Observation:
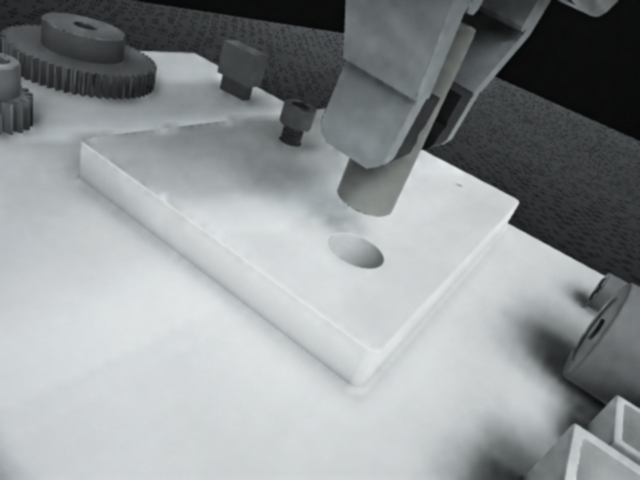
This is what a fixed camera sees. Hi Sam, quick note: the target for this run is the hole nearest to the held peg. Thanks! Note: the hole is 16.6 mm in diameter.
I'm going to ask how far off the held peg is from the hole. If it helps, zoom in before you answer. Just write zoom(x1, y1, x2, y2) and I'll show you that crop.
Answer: zoom(270, 160, 410, 300)
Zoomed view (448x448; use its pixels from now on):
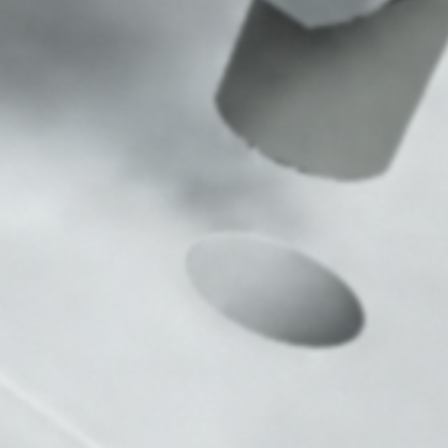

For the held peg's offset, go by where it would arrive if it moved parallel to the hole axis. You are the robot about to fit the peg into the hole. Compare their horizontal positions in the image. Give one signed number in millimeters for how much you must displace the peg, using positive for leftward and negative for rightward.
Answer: -3.2 mm

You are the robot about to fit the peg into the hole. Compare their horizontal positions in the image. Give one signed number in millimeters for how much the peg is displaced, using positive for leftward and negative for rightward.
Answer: +3.2 mm

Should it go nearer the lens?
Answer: Yes

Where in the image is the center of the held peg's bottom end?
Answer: (301, 132)

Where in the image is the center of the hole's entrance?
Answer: (275, 286)

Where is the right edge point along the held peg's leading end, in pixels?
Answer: (389, 169)

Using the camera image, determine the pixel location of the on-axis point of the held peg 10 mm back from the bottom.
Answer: (345, 29)

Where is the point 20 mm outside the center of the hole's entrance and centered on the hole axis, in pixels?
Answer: (359, 93)

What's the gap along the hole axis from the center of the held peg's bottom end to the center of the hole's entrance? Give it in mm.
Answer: 14.0 mm

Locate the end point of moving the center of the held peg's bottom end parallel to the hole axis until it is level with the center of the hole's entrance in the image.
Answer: (246, 263)
